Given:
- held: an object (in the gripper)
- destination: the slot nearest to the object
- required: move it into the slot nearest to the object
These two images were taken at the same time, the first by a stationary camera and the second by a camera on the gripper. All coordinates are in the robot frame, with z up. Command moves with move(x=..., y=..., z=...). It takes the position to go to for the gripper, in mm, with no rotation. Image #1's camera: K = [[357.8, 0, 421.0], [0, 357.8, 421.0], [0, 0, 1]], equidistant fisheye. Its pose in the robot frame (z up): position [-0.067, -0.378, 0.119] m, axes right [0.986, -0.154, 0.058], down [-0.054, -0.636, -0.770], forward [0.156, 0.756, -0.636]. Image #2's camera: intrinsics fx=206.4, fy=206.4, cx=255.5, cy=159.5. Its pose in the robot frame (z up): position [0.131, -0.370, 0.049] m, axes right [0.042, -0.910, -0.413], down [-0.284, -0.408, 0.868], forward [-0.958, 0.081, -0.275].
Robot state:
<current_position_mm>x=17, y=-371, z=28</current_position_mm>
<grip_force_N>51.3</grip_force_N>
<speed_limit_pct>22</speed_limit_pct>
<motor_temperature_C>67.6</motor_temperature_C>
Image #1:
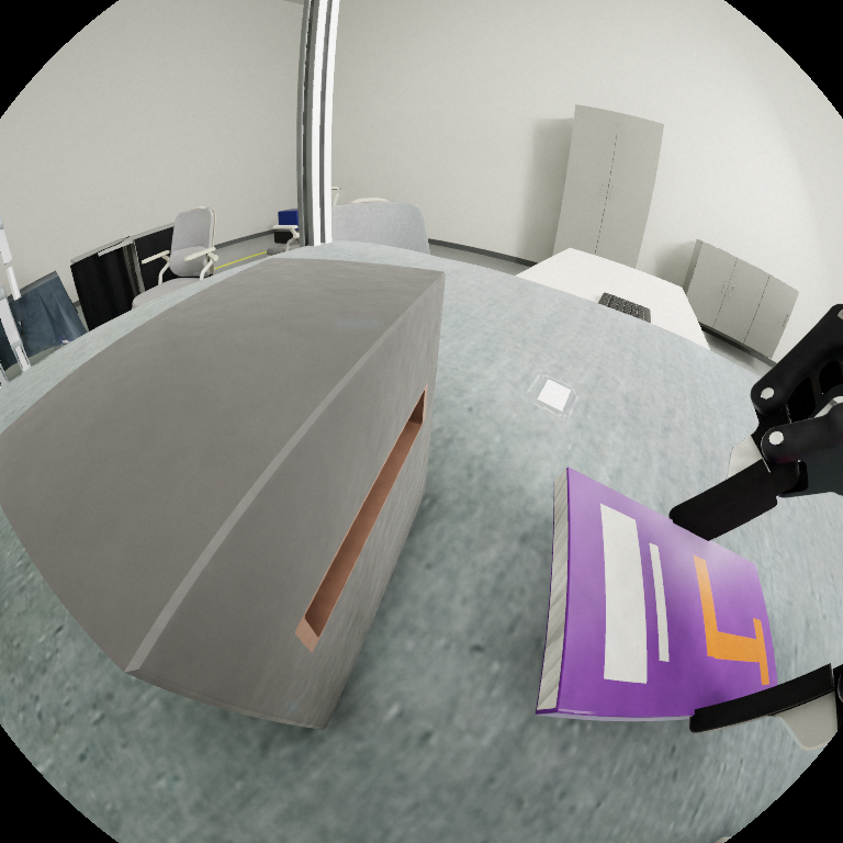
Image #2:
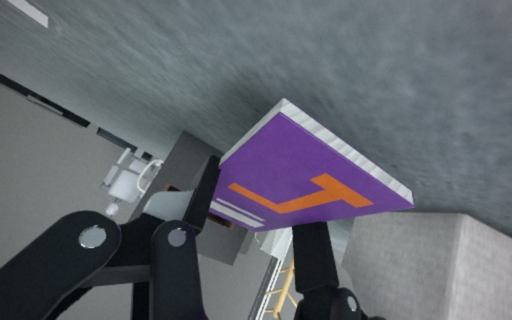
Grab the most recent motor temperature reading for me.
67.6 C
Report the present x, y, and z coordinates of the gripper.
x=17, y=-371, z=28
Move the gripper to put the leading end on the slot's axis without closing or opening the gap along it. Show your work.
Now at x=17, y=-371, z=28
Move by x=3, y=5, z=5
x: 17 + 3 = 20
y: -371 + 5 = -366
z: 28 + 5 = 33
=> move(x=20, y=-366, z=33)
